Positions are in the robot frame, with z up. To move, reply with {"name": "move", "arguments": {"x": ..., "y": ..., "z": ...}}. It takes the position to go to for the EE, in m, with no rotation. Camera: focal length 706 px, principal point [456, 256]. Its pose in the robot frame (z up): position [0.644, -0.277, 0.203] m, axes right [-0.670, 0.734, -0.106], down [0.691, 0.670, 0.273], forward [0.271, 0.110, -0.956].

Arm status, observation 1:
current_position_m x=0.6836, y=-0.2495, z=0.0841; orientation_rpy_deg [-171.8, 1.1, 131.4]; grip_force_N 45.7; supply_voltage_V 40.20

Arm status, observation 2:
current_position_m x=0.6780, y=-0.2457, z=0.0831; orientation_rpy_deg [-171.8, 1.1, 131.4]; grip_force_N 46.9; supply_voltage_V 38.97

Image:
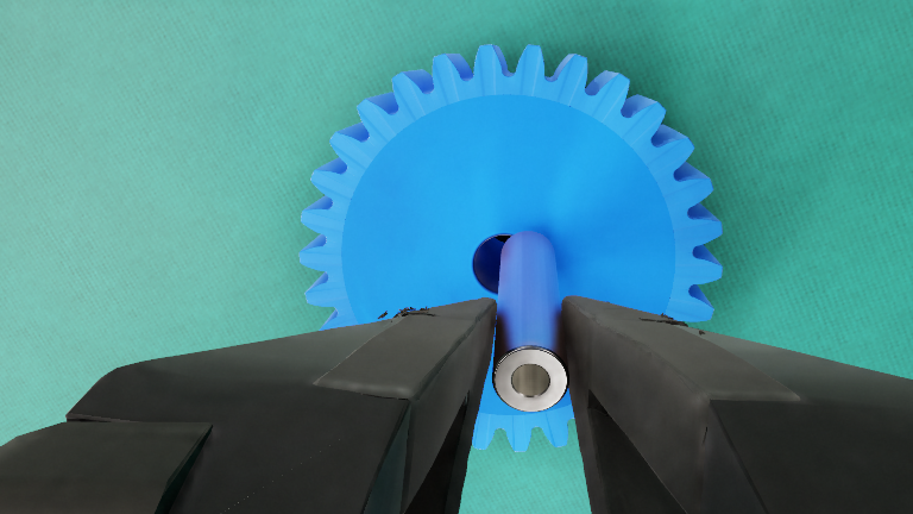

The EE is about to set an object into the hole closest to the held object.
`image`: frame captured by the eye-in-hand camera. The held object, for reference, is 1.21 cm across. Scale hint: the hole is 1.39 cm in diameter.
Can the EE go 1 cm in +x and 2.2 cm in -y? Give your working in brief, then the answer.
Now at x=0.6780, y=-0.2457, z=0.0831
Move by x=0.0100, y=-0.0220, z=0.0000
x: 0.6780 + 0.0100 = 0.6880
y: -0.2457 - 0.0220 = -0.2677
z: 0.0831 + 0.0000 = 0.0831
Answer: {"name": "move", "arguments": {"x": 0.6880, "y": -0.2677, "z": 0.0831}}

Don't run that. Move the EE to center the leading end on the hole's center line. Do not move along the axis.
{"name": "move", "arguments": {"x": 0.6838, "y": -0.2477, "z": 0.0831}}

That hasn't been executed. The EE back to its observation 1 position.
{"name": "move", "arguments": {"x": 0.6836, "y": -0.2495, "z": 0.0841}}
